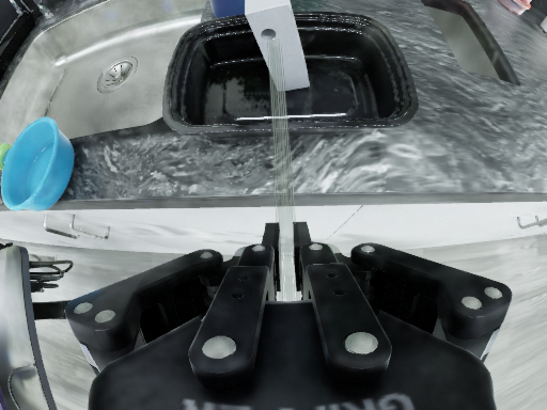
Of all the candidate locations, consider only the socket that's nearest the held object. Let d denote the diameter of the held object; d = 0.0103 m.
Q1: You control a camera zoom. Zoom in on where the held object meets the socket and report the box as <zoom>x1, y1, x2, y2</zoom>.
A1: <zoom>210, 0, 320, 110</zoom>
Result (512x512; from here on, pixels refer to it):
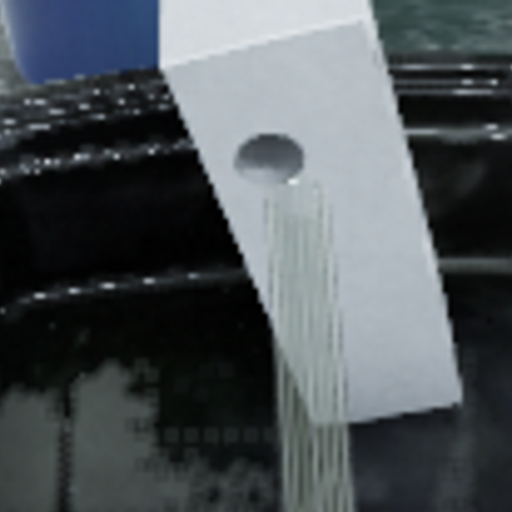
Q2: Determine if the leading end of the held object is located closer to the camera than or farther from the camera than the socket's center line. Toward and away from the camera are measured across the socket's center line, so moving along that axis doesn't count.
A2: closer
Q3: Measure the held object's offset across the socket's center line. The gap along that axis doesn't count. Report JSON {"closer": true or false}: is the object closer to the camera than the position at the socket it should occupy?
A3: {"closer": true}
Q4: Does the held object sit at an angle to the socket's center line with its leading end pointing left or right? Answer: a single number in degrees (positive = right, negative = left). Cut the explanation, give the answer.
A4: 1
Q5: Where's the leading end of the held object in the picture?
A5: [296, 197]
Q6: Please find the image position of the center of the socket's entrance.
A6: [269, 160]
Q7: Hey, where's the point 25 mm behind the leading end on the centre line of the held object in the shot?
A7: [303, 292]
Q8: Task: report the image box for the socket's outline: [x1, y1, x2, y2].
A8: [233, 133, 305, 186]
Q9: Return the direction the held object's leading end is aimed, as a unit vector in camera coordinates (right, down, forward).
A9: [-0.04, -0.96, 0.28]
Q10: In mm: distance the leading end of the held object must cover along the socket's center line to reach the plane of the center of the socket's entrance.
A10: 13.5 mm
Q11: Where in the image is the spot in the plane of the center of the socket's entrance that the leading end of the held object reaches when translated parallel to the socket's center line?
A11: [292, 150]
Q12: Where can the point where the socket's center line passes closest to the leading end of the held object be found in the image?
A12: [273, 207]
